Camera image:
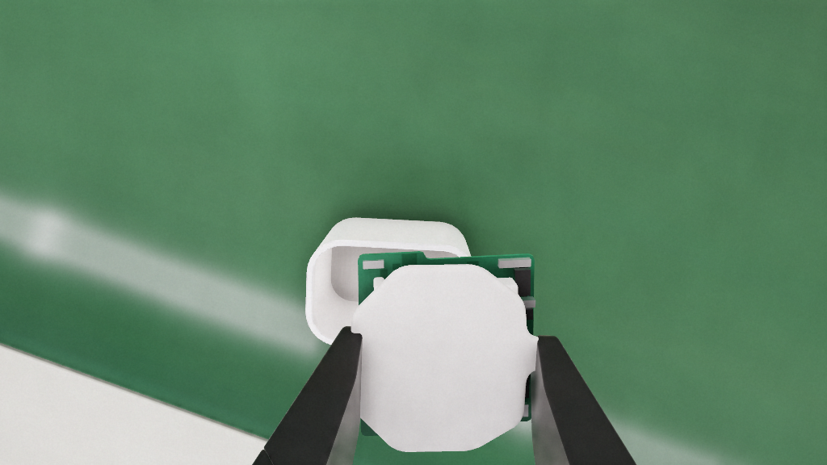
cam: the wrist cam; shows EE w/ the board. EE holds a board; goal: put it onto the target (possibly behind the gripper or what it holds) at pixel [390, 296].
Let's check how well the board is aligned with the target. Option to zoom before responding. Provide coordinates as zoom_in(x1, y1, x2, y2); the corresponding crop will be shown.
zoom_in(210, 35, 640, 465)
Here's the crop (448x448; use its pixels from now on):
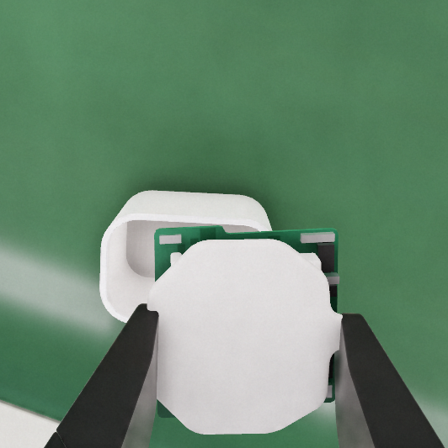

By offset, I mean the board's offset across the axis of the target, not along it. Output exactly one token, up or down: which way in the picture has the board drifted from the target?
down

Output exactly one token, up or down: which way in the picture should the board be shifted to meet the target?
up

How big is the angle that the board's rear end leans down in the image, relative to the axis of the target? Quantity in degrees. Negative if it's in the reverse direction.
0

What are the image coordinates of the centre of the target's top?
(188, 272)

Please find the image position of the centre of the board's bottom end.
(246, 321)

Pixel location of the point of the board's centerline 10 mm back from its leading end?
(247, 337)

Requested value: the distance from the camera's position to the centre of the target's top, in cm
20.0 cm

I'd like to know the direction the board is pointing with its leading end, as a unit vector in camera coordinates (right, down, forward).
[0.01, -0.15, 0.99]

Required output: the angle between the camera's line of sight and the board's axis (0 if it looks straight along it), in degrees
17°

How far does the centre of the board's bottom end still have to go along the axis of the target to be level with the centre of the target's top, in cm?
Can't tell exactly from nearly end-on: about 3.2 to 5.3 cm. A side view would settle it.

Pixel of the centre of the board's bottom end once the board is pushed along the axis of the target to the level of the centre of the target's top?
(241, 278)

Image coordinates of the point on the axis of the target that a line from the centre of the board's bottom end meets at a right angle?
(181, 314)

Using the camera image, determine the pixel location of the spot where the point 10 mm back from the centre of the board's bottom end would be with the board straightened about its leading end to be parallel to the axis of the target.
(247, 337)
